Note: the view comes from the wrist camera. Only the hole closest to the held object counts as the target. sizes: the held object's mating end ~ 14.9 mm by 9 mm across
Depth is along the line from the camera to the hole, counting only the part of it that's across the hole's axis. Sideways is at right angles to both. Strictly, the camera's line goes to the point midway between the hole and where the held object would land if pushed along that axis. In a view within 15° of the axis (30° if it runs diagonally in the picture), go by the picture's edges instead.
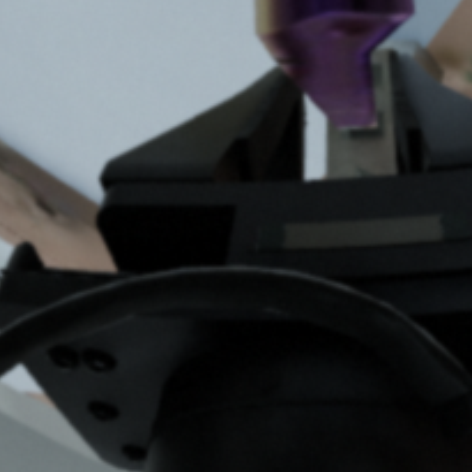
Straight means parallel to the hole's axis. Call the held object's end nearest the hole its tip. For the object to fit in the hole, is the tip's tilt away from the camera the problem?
Yes
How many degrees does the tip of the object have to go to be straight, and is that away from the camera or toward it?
13°, toward the camera
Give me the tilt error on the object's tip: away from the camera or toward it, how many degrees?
Away from the camera, 13°
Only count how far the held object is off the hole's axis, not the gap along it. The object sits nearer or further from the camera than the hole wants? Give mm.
Further, 1.5 mm.
